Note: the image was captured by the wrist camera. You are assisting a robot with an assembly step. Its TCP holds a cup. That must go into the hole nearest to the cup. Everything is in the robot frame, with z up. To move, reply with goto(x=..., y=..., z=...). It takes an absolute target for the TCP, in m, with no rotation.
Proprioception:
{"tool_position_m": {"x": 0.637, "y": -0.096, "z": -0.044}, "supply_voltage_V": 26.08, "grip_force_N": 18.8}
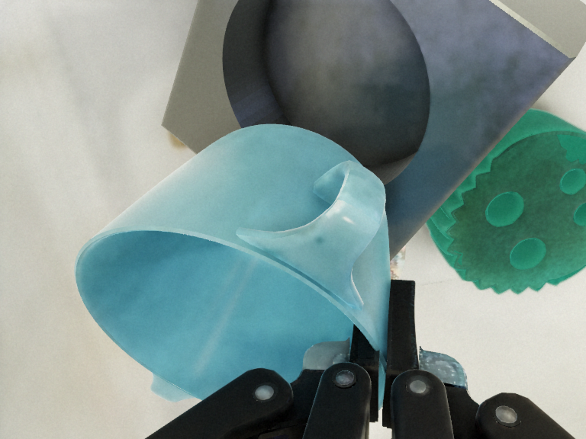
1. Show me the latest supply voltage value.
26.08 V
